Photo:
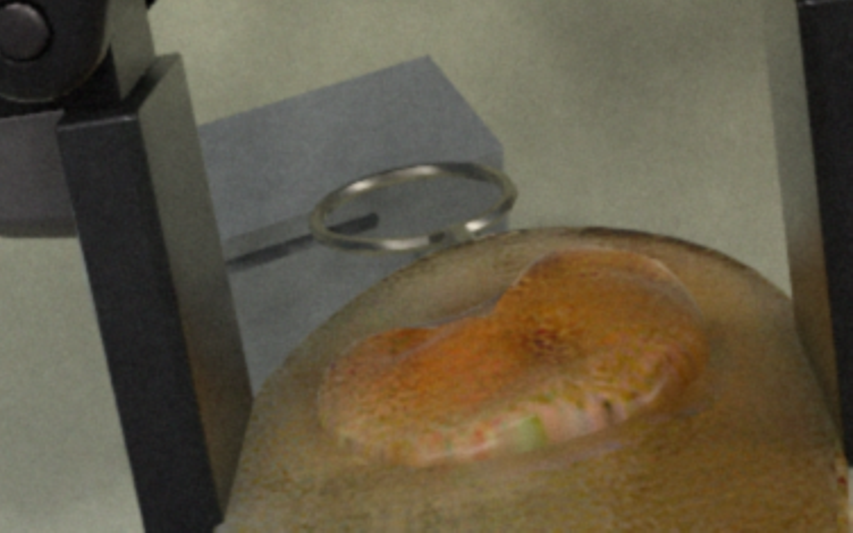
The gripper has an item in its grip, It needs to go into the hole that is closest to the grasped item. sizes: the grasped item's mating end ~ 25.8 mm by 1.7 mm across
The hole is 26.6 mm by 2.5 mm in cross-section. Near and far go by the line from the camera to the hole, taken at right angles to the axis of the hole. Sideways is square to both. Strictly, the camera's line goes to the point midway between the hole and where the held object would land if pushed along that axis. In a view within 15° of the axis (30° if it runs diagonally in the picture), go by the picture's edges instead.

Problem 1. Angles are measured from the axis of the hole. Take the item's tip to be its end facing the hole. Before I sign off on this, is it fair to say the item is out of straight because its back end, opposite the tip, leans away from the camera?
No
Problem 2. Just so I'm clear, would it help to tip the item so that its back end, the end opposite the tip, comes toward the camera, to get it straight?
No
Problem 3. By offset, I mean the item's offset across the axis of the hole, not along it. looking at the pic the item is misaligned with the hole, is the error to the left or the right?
to the right
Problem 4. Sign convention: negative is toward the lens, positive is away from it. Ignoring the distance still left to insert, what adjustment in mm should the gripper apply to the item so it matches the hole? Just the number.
2.2
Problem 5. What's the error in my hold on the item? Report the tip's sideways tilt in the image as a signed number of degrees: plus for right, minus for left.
12°
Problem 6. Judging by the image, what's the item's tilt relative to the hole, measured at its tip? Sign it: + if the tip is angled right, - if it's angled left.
12°
